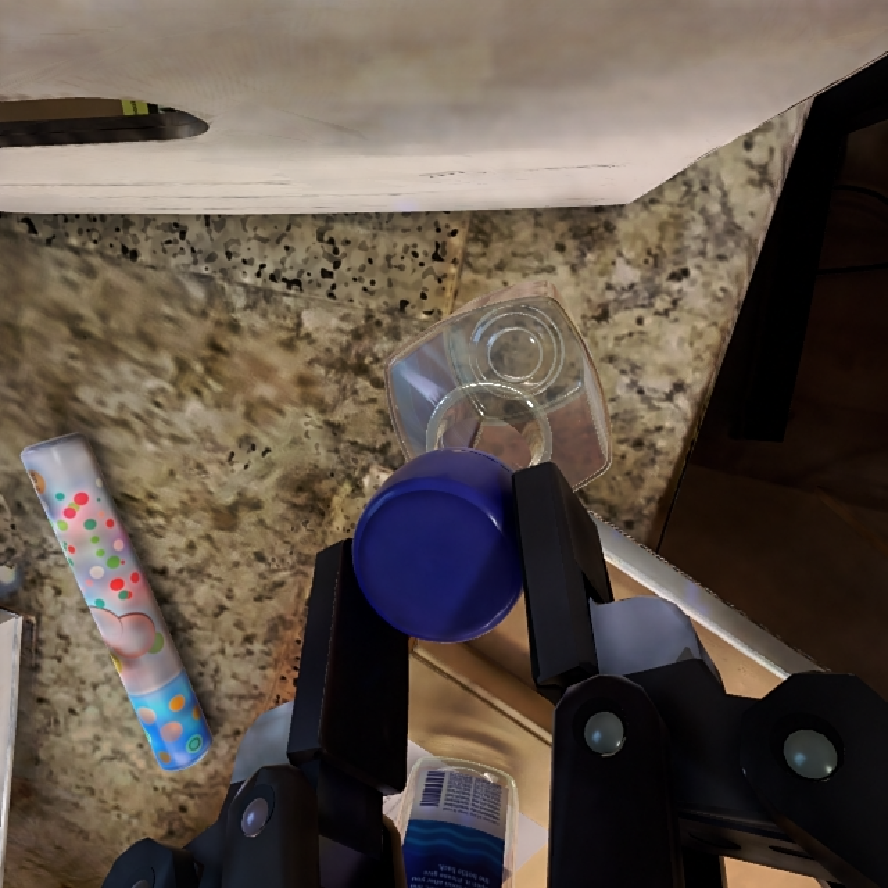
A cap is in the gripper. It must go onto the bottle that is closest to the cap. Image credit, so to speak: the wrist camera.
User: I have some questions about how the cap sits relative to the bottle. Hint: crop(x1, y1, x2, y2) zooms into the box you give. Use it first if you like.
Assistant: crop(340, 380, 620, 660)
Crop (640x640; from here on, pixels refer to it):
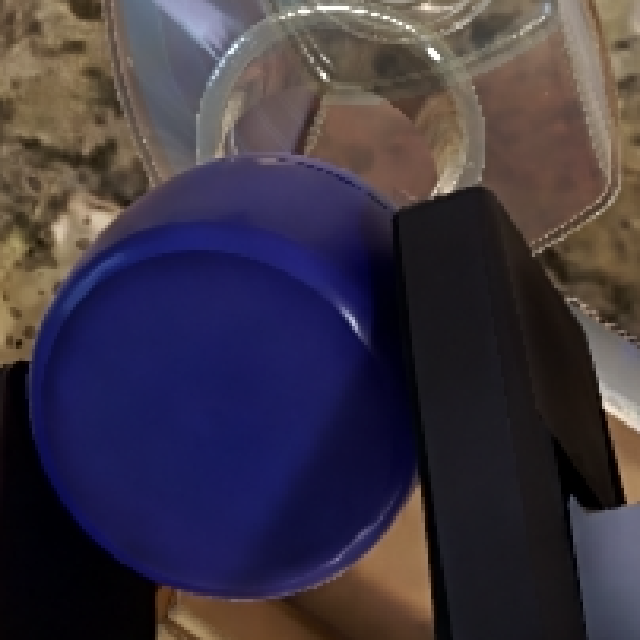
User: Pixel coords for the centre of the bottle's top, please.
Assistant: (322, 194)
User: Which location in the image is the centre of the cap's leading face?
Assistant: (277, 320)
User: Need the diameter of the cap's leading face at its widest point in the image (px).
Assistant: 354 px
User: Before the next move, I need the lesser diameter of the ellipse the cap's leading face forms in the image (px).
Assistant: 325 px
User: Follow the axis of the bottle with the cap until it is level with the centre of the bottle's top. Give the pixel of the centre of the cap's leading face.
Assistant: (306, 228)
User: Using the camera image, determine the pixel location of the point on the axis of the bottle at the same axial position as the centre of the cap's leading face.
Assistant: (296, 282)
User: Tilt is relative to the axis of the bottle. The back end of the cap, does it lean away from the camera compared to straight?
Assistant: No
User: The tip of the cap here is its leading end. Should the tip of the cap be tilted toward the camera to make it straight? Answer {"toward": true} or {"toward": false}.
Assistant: {"toward": true}
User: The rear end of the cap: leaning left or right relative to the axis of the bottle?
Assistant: Left
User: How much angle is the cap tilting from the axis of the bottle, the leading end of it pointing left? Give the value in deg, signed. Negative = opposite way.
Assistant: -6
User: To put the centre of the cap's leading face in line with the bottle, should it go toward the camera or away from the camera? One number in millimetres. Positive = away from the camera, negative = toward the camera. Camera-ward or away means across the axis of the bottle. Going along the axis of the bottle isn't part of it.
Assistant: -3.9
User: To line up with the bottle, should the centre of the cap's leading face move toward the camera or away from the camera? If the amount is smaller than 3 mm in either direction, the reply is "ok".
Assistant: Toward
